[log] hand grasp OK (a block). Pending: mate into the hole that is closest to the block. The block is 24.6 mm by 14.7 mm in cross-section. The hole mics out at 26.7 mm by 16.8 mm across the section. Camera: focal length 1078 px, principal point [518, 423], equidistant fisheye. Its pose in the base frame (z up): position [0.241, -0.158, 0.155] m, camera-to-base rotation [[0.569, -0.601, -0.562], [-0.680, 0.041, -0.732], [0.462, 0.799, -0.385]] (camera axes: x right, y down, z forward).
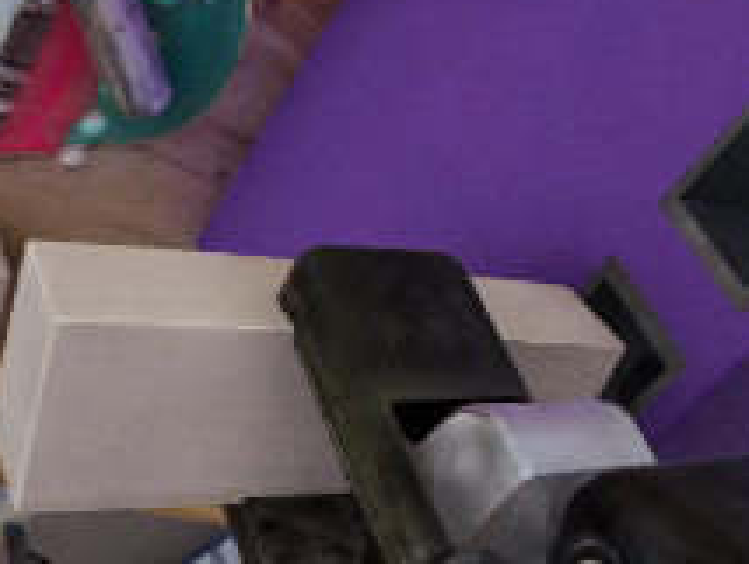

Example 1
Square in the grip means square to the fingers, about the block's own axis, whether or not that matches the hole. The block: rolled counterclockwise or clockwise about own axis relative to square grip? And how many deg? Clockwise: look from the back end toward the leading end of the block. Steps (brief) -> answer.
Across its leading end, its midline runs from [521, 453] to [596, 315]
Square in the fingers, that would run from [511, 436] to [608, 331]
So it's rolled about 15° counterclockwise
So: counterclockwise, 15 deg

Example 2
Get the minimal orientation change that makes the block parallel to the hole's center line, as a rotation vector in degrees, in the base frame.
[5, 0, -4]

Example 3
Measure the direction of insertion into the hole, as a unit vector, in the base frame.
[0.00, -1.00, 0.00]

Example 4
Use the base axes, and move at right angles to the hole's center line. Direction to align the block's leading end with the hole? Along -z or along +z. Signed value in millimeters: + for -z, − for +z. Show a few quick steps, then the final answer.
Move down in the image ≈ -0.8 mm, along [-0.61, 0.00, 0.79]
Move farther from the camera ≈ 1.8 mm, along [-0.79, 0.00, -0.61]
z: -0.8 × 0.79 + 1.8 × -0.61 = -1.7 mm
So: 1.7

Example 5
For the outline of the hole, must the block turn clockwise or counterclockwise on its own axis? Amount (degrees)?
clockwise, 14 deg

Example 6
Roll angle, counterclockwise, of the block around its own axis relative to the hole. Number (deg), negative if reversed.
14

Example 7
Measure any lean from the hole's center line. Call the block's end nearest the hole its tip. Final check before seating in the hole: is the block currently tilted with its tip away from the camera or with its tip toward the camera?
It is tilted with its tip 6° toward the camera.

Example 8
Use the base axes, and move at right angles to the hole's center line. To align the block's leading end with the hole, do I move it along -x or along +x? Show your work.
Move down in the image ≈ -0.8 mm, along [-0.61, 0.00, 0.79]
Move farther from the camera ≈ 1.8 mm, along [-0.79, 0.00, -0.61]
x: -0.8 × -0.61 + 1.8 × -0.79 = -0.9 mm
So: -x

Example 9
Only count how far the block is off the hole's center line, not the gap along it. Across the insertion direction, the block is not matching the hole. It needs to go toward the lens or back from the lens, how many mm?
Back from the lens, 1.8 mm.

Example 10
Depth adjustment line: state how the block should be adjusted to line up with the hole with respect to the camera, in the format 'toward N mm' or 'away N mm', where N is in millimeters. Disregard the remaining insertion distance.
away 1.8 mm

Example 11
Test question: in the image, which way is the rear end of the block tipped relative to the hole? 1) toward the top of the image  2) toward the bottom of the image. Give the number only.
1

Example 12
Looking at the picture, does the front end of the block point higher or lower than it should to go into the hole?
lower
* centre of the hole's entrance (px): [579, 380]
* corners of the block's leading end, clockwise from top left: [567, 284], [627, 347], [548, 486], [496, 421]
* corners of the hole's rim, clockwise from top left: [606, 276], [667, 368], [552, 480], [501, 391]
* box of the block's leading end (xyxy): [496, 284, 627, 486]
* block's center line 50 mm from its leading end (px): [232, 380]
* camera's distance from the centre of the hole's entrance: 15.8 cm
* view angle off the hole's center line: 40 deg
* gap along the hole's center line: 6.9 mm
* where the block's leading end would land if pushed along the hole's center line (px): [588, 385]
